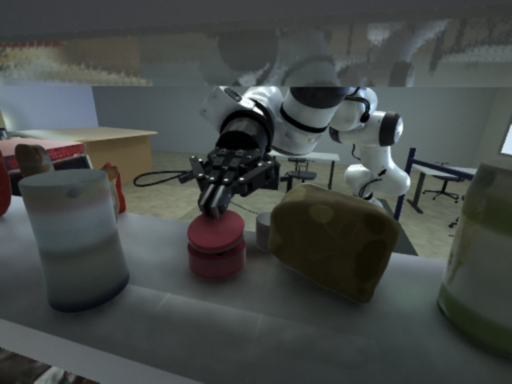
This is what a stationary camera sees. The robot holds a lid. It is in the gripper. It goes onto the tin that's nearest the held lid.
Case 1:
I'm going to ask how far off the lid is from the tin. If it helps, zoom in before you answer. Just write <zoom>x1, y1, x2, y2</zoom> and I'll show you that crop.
<zoom>170, 200, 290, 320</zoom>
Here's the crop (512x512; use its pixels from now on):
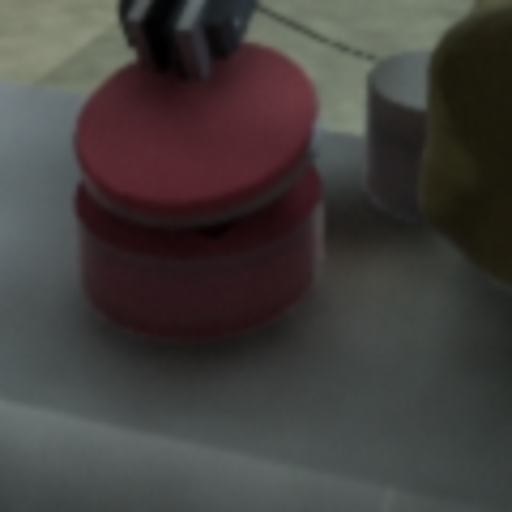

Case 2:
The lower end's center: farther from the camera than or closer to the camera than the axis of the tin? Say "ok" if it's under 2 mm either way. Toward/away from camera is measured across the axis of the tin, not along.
Farther

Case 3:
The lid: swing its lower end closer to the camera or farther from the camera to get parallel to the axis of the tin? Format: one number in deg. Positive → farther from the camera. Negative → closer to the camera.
-14

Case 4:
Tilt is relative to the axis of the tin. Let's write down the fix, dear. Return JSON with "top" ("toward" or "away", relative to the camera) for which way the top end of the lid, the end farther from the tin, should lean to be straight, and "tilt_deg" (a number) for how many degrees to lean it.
{"top": "away", "tilt_deg": 14}

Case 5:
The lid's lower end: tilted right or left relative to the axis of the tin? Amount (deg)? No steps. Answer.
7° right

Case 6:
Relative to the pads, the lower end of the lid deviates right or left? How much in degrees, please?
Hard to tell from this view: probably between 4° left and 31° right. A closer look or another angle would help.

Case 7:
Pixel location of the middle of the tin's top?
[200, 186]

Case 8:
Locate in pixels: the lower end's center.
[201, 135]

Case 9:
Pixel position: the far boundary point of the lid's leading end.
[196, 61]

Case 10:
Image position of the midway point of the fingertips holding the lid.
[166, 48]

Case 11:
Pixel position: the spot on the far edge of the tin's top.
[199, 129]

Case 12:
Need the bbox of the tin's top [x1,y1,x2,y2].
[74, 128, 322, 260]

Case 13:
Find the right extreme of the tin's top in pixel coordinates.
[321, 179]

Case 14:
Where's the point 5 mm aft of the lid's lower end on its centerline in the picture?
[198, 121]

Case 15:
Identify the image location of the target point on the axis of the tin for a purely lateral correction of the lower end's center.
[199, 147]

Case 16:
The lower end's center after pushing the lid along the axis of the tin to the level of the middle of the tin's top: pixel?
[202, 174]
